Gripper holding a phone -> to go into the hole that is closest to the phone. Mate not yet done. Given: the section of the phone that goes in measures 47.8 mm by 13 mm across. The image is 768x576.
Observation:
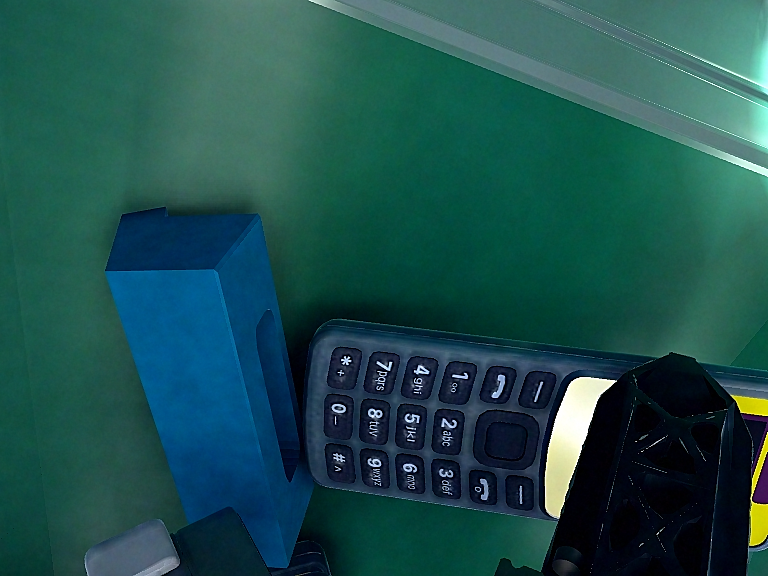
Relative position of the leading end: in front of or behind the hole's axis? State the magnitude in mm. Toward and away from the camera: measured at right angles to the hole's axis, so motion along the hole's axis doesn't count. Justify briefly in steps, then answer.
Leading end at x=305, y=400, hole at x=280, y=397
Gap along the axis ≈ 3.2 mm
Pushed straight in, it lands at x=294, y=400
Its miss has a component of 14.2 px away from the viewer
Scale that way ≈ 1.22 px/mm
Offset = 14.2 / 1.22 = 11.6 mm
Final answer: 11.6 mm behind
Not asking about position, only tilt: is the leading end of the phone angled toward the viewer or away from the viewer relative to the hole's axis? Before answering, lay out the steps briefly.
If it were straight, the phone would be seen about 73° from end-on
It's seen about 78° from end-on
Its tail end leans 78 - 73 = 5° away from the viewer, so its leading end points toward the viewer
Final answer: toward
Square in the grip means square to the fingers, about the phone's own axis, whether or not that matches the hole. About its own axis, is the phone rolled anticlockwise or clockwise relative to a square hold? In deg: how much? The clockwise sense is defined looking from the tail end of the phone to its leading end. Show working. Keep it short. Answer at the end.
Across its leading end, its midline runs from x=304, y=456 to x=306, y=340
Square in the fingers, that would run from x=307, y=447 to x=303, y=347
So it's rolled about 11° clockwise
Final answer: 11° clockwise
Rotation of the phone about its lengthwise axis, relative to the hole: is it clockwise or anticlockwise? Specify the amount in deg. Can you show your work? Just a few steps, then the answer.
Across its leading end, its midline runs from x=304, y=456 to x=306, y=340
Matched to the hole, that would run from x=306, y=450 to x=304, y=344
So it's rolled about 7° clockwise
Final answer: 7° clockwise
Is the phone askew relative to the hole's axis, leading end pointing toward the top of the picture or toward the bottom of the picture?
up
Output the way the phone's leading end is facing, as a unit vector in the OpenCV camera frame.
[-0.99, -0.11, 0.12]
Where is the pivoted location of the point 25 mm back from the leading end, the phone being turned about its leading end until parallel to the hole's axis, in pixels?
x=398, y=401
